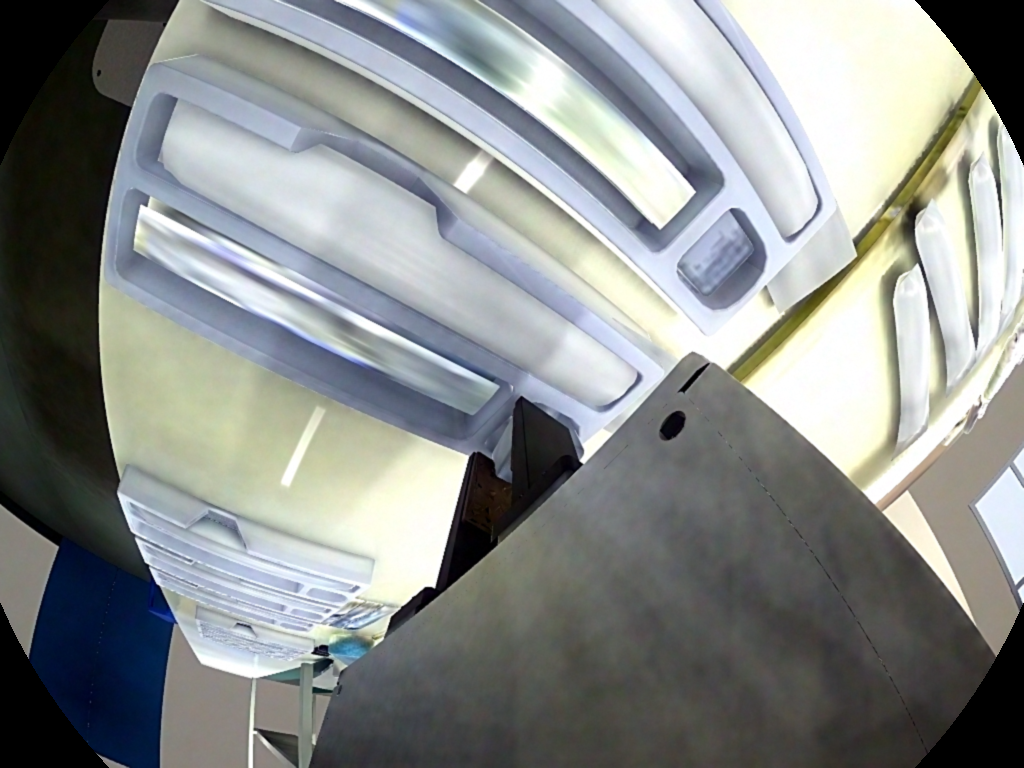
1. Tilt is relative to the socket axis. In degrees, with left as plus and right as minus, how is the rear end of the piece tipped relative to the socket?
-2.8°
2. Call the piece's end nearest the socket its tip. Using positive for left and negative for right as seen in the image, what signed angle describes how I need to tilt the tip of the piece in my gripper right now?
-2.8°
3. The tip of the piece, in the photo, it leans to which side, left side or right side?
left
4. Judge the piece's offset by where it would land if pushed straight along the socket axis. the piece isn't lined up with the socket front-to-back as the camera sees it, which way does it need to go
back, away from the camera
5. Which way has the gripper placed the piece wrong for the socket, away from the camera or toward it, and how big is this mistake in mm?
Toward the camera, 3.0 mm.
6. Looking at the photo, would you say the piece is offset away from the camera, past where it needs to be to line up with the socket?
No
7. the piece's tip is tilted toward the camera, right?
no
